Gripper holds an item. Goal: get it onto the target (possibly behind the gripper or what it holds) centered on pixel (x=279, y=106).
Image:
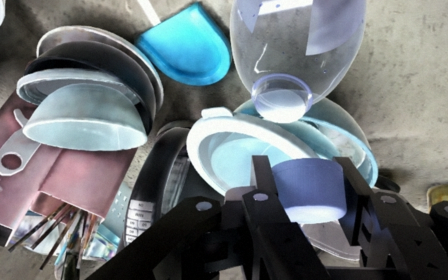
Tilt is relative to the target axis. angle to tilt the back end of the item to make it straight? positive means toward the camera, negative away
+12.2°

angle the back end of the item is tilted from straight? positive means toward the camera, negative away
-12.2°

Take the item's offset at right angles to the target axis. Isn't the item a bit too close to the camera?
Yes

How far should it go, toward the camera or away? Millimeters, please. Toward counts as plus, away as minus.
-2.6 mm

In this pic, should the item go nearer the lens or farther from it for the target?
Farther

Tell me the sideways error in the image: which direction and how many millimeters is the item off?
Right, 15.6 mm

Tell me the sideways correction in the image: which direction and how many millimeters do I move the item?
Left, 15.6 mm

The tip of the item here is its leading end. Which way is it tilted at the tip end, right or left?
left

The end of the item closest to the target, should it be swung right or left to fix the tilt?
It should be swung right.

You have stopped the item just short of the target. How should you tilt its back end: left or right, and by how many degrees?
Left, 11.1°
